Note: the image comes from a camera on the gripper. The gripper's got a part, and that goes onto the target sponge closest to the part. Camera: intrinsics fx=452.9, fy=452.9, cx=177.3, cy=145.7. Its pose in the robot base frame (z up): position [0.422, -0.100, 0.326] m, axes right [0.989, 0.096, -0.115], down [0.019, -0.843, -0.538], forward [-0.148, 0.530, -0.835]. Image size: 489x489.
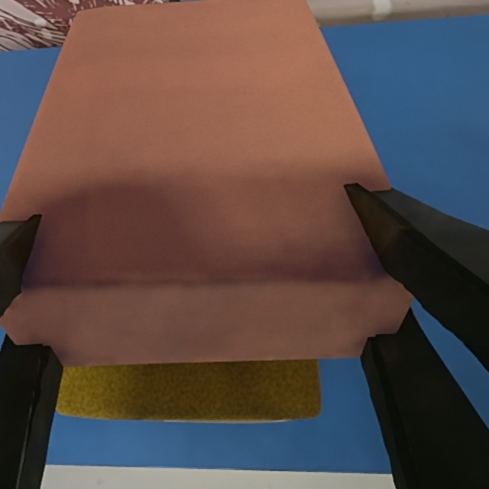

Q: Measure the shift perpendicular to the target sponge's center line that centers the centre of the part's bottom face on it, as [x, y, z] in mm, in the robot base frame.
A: [-6.0, -1.4, 0.0]
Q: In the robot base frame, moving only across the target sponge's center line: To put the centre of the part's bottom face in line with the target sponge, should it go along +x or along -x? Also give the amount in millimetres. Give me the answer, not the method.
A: 6 mm -x
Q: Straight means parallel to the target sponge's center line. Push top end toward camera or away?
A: toward
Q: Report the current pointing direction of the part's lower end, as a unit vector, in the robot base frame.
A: [0.02, -0.25, -0.97]
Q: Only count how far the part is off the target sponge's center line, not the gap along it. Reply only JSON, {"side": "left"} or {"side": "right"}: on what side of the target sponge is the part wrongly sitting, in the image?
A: {"side": "right"}
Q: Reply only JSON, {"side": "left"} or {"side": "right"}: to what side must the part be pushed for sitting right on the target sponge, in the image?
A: {"side": "left"}
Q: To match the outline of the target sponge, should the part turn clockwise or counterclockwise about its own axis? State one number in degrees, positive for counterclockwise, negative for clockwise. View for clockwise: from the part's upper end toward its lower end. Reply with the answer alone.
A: 0
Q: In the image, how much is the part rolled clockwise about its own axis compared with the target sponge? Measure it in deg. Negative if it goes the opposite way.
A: 0
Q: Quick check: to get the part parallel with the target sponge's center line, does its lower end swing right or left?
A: right
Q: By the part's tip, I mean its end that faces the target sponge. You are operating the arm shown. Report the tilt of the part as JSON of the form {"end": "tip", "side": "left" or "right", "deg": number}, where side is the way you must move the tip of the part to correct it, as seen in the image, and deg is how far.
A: {"end": "tip", "side": "right", "deg": 3}
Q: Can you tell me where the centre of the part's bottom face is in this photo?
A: (199, 178)
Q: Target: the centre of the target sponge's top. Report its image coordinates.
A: (185, 213)
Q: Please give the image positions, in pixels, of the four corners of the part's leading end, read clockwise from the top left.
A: (100, 85), (294, 68), (390, 359), (32, 372)
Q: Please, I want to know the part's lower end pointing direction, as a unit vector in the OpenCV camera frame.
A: [0.11, 0.73, 0.67]
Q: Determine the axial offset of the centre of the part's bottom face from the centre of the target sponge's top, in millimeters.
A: 21
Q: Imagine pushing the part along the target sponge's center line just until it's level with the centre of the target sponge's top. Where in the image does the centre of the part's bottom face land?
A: (204, 210)
